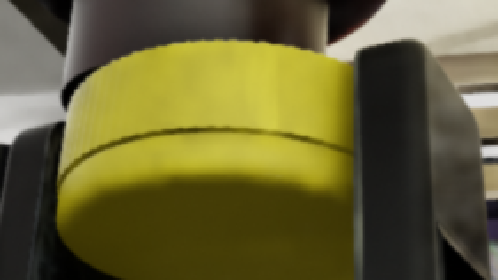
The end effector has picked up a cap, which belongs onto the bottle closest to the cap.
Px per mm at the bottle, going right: 8.2
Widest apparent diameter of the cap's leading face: 343 px
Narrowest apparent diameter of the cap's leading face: 161 px
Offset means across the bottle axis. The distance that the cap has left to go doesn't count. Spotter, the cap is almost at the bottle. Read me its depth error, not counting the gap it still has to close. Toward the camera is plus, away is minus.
+3 mm
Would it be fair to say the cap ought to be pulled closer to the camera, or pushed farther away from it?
pushed
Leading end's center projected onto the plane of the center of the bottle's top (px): (241, 105)
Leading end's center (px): (239, 131)
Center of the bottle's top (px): (193, 112)
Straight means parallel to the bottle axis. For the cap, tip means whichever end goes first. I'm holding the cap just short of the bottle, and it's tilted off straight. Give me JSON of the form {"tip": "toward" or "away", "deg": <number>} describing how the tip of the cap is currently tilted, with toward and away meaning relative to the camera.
{"tip": "away", "deg": 7}
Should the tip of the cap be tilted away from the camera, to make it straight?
No
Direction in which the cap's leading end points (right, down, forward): [0.04, -0.87, 0.49]
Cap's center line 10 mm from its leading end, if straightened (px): (235, 213)
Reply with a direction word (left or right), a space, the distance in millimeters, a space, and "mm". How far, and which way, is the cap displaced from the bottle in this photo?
right 6 mm
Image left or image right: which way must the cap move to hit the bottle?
Image left
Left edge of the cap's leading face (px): (68, 119)
